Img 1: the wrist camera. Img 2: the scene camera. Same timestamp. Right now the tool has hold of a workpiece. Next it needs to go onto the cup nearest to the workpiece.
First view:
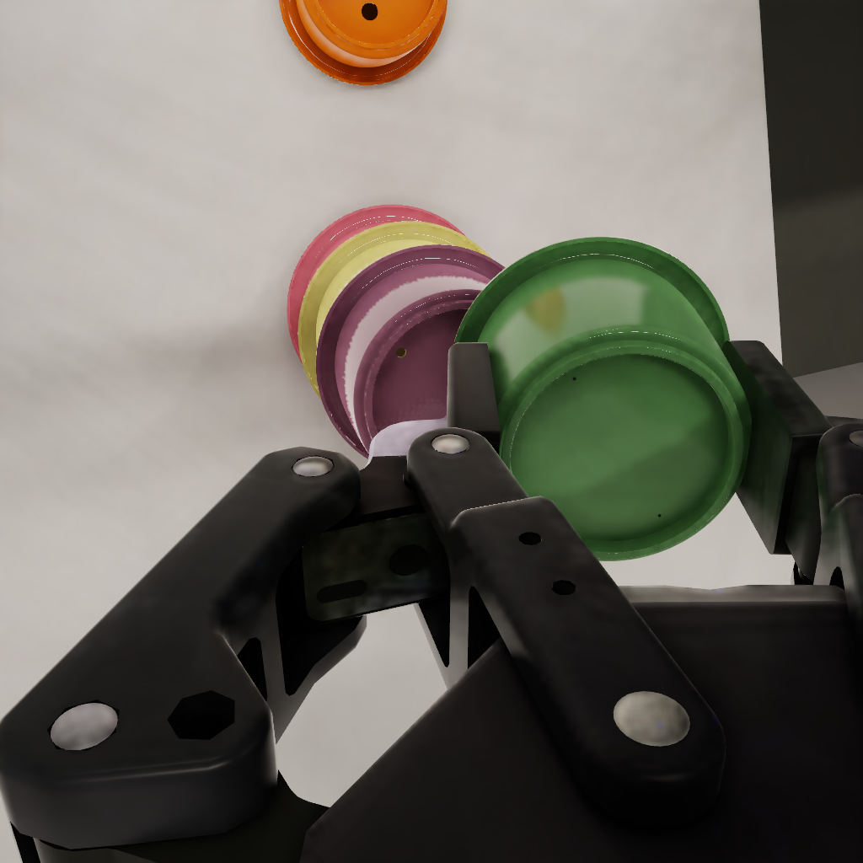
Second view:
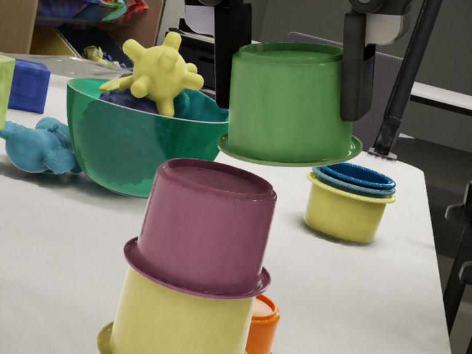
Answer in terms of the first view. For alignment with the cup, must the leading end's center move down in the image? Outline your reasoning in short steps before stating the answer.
Leading end at [588, 371], cup at [464, 401]
Gap along the axis ≈ 16.6 mm
Pushed straight on, it lands at [562, 354]
Its miss has a component of 43.7 px up in the image
Scale that way ≈ 4.55 px/mm
Offset = 43.7 / 4.55 = 9.6 mm
Answer: Yes
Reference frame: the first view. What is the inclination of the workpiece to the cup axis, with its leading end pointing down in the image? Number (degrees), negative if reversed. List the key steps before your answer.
Leading end at [588, 371]
30 mm back along its center line: [614, 439]
If it were straight, that would be at [646, 411]
The difference has a component of 28.3 px down in the image
At about 5.72 px/mm, that's 28.3 / 5.72 = 4.9 mm
Its rear end leans asin(4.9 / 30) = 9° that way, so its leading end points up in the image
Answer: -9
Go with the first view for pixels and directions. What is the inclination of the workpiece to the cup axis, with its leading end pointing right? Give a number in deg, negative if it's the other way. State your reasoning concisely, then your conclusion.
Leading end at [588, 371]
30 mm back along its center line: [614, 439]
If it were straight, that would be at [646, 411]
The difference has a component of 28.7 px left
At about 5.66 px/mm, that's 28.7 / 5.66 = 5.1 mm
Its rear end leans asin(5.1 / 30) = 10° that way, so its leading end points right
Answer: 10
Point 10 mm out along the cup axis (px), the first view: [474, 414]
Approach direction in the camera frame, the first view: [-0.17, -0.28, 0.94]
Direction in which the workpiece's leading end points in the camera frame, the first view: [0.00, -0.44, 0.90]
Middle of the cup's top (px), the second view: [219, 174]
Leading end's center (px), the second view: [289, 147]
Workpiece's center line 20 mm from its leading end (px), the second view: [291, 95]
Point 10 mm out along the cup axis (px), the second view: [225, 149]
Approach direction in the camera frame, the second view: [-0.23, 0.95, 0.23]
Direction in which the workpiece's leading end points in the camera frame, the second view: [-0.01, 0.95, 0.32]
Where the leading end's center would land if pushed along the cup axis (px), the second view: [278, 188]
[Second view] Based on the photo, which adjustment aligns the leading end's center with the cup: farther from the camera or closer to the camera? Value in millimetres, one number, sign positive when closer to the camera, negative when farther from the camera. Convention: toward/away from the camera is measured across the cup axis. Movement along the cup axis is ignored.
2.0
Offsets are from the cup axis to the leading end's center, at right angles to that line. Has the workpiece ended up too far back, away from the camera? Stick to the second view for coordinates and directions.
Yes
